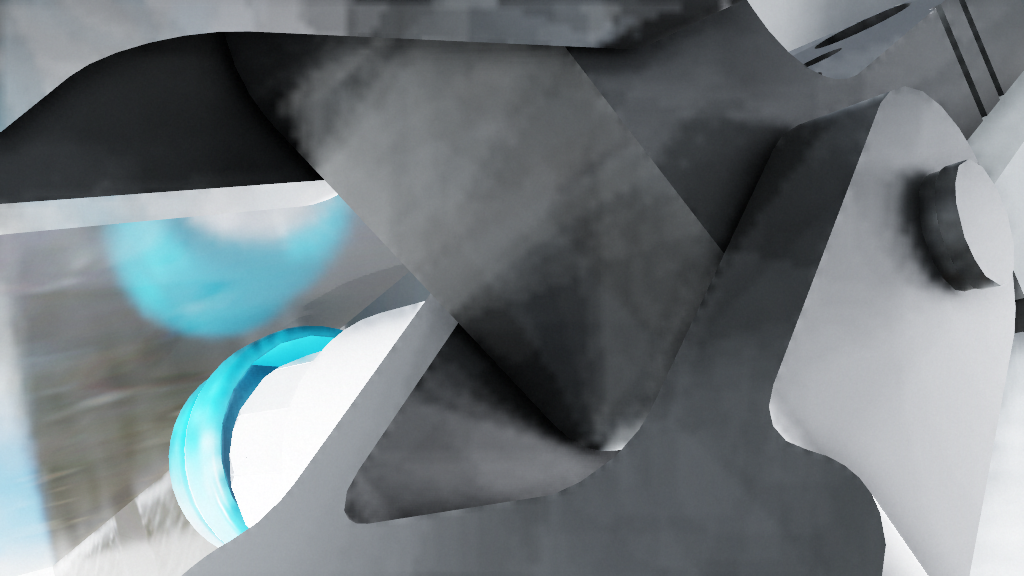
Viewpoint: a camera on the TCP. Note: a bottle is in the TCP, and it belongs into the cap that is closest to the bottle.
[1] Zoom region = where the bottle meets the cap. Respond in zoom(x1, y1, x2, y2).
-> zoom(110, 126, 560, 576)
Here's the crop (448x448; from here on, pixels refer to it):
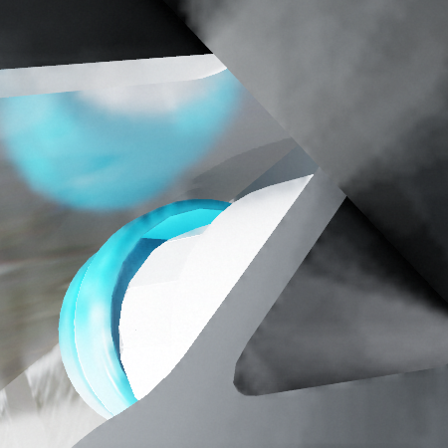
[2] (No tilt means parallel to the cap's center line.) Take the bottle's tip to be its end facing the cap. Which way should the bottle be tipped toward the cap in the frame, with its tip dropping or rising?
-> dropping
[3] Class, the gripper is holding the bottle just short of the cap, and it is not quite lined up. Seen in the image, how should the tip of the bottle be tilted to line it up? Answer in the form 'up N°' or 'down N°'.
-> down 3°
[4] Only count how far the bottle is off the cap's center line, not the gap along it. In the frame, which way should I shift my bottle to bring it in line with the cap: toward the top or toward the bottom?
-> top
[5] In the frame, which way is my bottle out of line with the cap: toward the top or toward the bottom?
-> bottom
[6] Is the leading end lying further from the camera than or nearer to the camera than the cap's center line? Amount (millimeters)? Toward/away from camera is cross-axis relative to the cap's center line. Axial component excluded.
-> Nearer, 1.4 mm
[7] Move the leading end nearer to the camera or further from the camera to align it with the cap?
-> Further
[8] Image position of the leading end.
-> (217, 331)
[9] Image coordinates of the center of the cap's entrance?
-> (215, 317)
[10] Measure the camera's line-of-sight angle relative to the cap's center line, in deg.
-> 28°
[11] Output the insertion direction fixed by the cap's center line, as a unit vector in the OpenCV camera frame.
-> [-0.59, 0.21, 0.78]
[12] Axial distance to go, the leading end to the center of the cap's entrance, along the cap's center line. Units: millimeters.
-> 2.5 mm
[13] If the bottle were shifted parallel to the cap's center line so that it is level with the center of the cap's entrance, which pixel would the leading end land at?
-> (210, 333)
